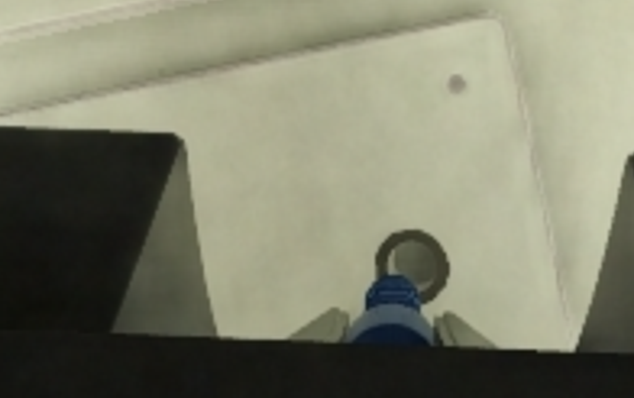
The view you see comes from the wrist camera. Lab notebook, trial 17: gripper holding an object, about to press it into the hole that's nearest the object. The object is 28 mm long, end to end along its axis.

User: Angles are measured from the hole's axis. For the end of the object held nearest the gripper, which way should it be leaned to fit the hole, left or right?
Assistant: left
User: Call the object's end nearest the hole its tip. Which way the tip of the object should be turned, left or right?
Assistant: It should be turned to the right.
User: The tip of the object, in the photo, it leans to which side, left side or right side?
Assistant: left
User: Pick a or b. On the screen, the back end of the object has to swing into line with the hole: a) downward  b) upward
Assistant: b
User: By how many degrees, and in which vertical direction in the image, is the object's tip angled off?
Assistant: 7° up
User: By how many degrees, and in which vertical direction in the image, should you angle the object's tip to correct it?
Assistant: 7° down
